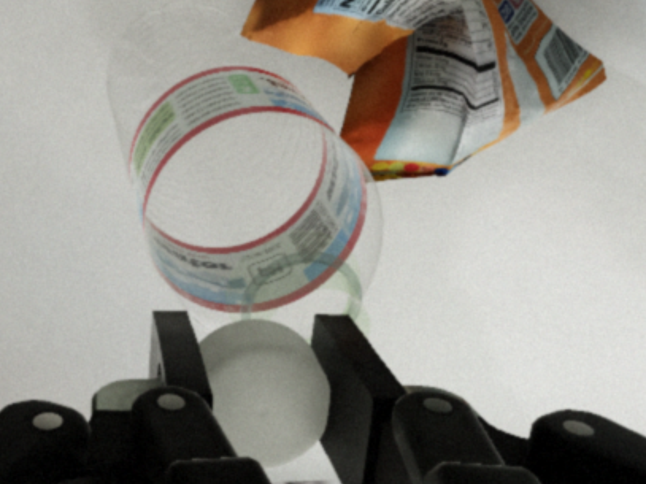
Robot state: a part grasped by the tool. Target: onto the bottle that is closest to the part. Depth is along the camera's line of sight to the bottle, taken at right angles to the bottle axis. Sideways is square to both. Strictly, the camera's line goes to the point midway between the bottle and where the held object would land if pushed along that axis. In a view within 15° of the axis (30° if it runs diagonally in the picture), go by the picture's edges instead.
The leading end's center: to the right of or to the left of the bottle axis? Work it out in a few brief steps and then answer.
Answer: Leading end at (250, 382), bottle at (302, 307)
Gap along the axis ≈ 28.2 mm
Pushed straight on, it lands at (222, 304)
Its miss has a component of 72.2 px left
Scale that way ≈ 4.41 px/mm
Offset = 72.2 / 4.41 = 16.4 mm
=> Left

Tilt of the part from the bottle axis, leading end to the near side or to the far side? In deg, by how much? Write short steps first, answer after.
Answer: If it were straight, the part would be seen about 41° from end-on
It's seen about 30° from end-on
Its tail end leans 41 - 30 = 11° to the near side, so its leading end points to the far side
=> Far side, 11 degrees

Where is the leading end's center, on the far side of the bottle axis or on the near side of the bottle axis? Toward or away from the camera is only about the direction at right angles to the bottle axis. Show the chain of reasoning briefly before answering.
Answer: Leading end at (250, 382), bottle at (302, 307)
Gap along the axis ≈ 28.2 mm
Pushed straight on, it lands at (222, 304)
Its miss has a component of 33.0 px to the near side
Scale that way ≈ 3.54 px/mm
Offset = 33.0 / 3.54 = 9.3 mm
=> Near side

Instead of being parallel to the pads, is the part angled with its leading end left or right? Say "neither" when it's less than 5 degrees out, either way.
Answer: neither

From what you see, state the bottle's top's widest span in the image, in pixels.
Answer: 125 px

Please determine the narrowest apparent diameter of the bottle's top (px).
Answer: 97 px

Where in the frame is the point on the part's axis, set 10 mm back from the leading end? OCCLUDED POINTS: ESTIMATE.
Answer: (260, 408)

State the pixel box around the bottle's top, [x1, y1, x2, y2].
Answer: [241, 254, 363, 356]

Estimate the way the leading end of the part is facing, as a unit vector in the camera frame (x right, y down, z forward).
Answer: [-0.03, -0.33, 0.94]

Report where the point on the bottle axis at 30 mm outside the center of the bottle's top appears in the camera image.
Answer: (344, 390)

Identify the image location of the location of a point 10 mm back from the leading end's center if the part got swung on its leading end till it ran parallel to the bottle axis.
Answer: (262, 416)

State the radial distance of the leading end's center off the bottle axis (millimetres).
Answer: 18.8 mm
